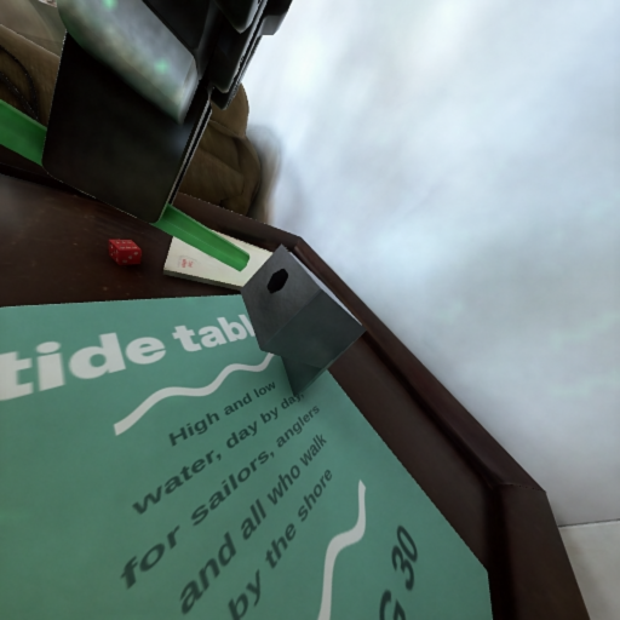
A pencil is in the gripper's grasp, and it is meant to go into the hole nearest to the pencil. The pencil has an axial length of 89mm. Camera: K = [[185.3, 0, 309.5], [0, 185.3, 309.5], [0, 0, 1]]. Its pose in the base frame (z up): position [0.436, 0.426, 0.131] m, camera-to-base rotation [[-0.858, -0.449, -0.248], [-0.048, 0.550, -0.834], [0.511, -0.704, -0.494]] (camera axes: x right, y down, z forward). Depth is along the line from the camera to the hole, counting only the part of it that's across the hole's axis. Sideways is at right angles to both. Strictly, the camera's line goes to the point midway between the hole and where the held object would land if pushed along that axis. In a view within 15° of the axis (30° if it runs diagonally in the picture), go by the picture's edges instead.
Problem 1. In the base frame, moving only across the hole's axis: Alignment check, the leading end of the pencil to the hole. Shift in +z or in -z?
+z
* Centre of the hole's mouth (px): [277, 280]

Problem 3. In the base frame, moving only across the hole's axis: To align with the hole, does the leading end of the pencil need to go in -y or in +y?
+y

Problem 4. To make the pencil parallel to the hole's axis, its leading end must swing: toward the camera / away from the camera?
Away

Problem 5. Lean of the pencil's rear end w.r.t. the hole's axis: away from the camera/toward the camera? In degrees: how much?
7.6° away

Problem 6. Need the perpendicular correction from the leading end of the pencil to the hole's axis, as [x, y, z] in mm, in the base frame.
[-6.0, 7.6, 5.2]

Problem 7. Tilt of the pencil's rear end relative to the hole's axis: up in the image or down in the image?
Down

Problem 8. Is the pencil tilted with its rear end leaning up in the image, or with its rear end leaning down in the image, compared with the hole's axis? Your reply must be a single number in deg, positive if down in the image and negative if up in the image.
5.3
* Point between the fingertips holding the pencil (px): [118, 197]
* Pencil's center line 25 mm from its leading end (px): [178, 224]
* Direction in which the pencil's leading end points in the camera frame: [0.68, 0.36, 0.63]
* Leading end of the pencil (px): [244, 262]
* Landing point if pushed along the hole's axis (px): [264, 276]
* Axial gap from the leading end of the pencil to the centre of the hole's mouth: 11 mm

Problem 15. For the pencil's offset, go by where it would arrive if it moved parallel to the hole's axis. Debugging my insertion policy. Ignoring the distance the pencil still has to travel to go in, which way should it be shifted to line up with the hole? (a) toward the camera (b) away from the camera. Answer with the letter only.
a

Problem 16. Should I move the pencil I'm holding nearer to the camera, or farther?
I should move it nearer.
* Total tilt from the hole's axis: 9.2°
